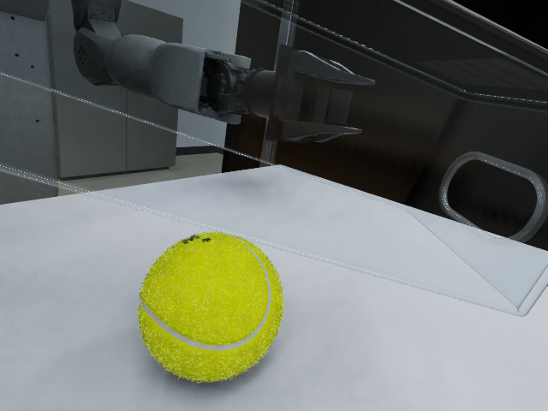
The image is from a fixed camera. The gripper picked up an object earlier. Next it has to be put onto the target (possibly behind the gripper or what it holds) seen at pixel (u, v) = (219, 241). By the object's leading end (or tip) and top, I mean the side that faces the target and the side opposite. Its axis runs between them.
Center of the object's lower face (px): (202, 171)
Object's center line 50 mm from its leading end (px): (240, 44)
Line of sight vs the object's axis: 71.6°
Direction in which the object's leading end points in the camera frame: [-0.35, 0.87, 0.34]
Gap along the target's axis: 30.0 mm
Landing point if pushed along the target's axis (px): (197, 236)
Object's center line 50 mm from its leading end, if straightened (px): (214, 37)
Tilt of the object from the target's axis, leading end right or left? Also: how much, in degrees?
Left, 10.9°
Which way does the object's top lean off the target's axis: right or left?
Right
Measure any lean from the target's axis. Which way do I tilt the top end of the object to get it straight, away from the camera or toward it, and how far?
Away from the camera, 3.0 degrees
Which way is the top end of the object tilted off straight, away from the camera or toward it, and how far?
Toward the camera, 3.0 degrees
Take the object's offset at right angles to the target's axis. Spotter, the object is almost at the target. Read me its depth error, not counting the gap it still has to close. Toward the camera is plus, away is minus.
-3.4 mm
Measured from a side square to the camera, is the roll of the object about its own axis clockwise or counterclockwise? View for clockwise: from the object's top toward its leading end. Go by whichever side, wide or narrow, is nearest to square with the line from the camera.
Clockwise
